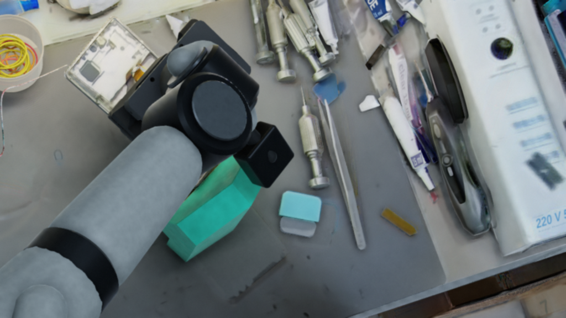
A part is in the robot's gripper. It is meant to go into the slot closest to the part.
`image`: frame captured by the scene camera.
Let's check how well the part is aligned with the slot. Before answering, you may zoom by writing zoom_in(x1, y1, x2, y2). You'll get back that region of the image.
zoom_in(20, 0, 310, 290)
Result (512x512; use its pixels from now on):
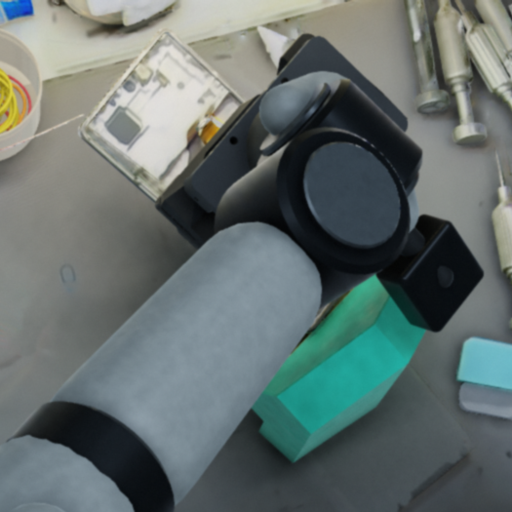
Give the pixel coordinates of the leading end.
(349, 284)
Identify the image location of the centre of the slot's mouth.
(323, 316)
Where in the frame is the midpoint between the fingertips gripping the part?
(234, 184)
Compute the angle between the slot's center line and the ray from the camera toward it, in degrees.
71.1°
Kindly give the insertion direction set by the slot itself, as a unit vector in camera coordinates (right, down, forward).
[0.61, 0.71, 0.35]
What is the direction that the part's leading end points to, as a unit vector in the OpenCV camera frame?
[0.72, 0.65, 0.24]
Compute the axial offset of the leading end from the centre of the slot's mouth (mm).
2.8 mm
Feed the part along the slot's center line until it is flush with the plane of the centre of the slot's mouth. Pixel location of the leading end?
(352, 288)
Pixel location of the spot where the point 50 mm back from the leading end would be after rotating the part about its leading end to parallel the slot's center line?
(289, 216)
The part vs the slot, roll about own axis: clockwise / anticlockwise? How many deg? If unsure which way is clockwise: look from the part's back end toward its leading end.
anticlockwise, 5.0°
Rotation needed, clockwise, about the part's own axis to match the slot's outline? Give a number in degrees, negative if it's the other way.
5.0
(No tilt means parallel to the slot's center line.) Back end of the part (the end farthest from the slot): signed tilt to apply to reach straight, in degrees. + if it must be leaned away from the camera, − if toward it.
-6.7°
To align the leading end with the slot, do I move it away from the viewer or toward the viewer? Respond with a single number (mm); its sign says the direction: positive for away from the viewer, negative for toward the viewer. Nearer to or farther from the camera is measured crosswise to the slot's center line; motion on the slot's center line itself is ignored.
-1.7
